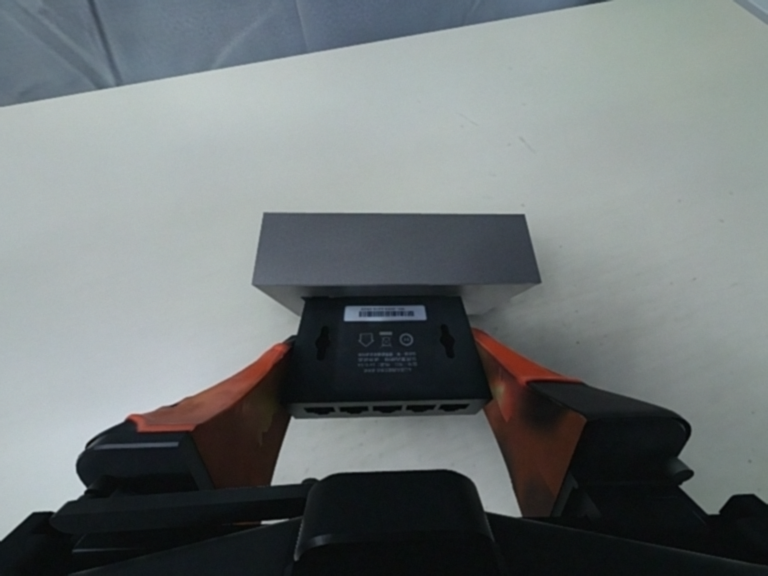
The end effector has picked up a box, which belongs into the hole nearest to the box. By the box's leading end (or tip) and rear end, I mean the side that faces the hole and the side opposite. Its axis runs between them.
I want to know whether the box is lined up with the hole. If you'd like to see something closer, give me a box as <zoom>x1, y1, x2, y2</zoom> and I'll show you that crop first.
<zoom>220, 150, 550, 480</zoom>
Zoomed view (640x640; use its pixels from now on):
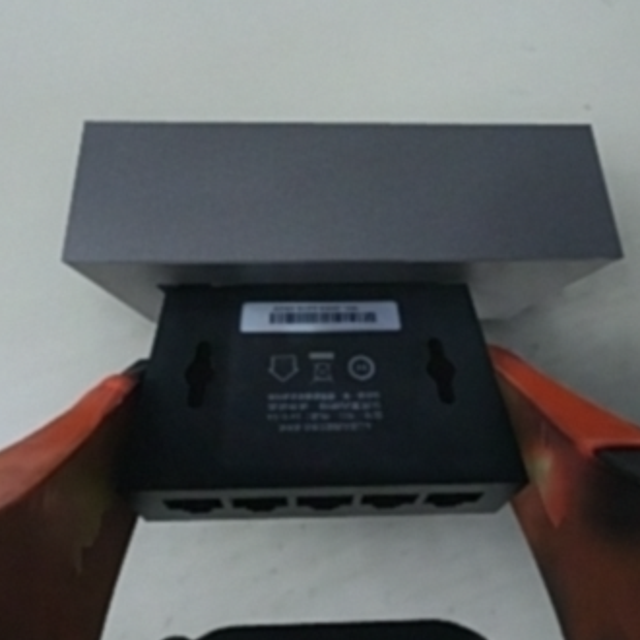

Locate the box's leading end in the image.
(317, 310)

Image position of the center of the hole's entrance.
(308, 294)

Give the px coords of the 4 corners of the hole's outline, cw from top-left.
(154, 284), (459, 281), (435, 302), (176, 305)

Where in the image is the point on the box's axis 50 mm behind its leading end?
(324, 494)

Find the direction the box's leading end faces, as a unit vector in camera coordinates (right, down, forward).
[-0.03, -0.74, 0.67]

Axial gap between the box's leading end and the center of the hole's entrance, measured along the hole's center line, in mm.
4.9 mm

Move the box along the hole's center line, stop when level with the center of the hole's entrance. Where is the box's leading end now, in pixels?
(317, 293)

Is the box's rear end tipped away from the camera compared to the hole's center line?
no

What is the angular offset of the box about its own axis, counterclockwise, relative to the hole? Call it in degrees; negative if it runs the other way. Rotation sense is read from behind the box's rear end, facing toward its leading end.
1
